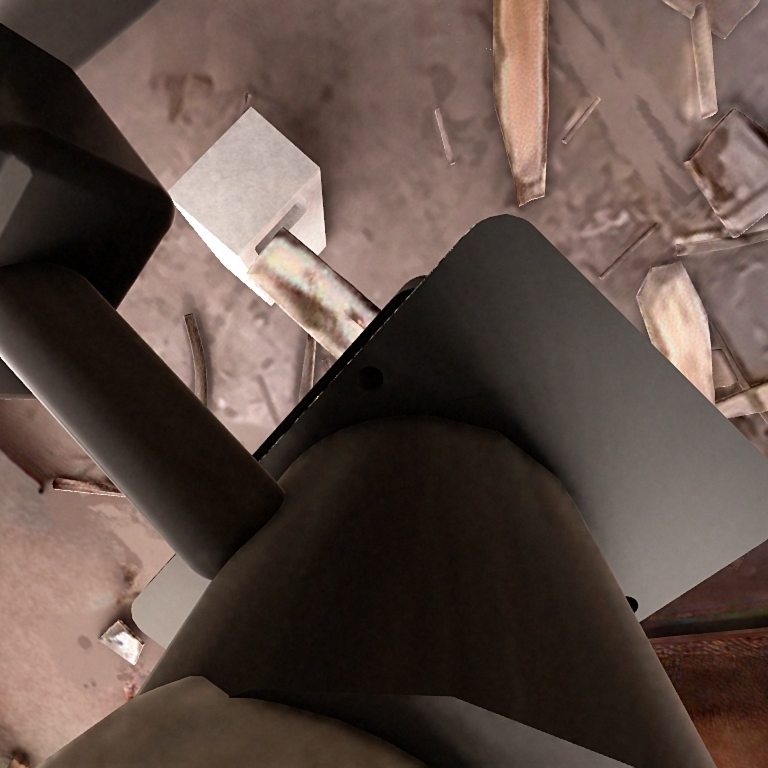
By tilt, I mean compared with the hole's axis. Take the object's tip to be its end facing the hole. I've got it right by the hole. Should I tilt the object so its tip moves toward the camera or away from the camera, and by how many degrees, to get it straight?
Tip away from the camera, 3°
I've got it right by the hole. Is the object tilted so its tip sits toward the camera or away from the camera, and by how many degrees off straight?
Tip toward the camera, 3°
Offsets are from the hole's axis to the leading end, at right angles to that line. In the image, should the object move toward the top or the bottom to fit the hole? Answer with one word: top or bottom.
top
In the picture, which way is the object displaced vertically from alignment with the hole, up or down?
Down
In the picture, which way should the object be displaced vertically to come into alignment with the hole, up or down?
Up
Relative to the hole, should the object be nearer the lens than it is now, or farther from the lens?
Farther
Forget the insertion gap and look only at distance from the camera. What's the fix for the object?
Move it away from the camera.
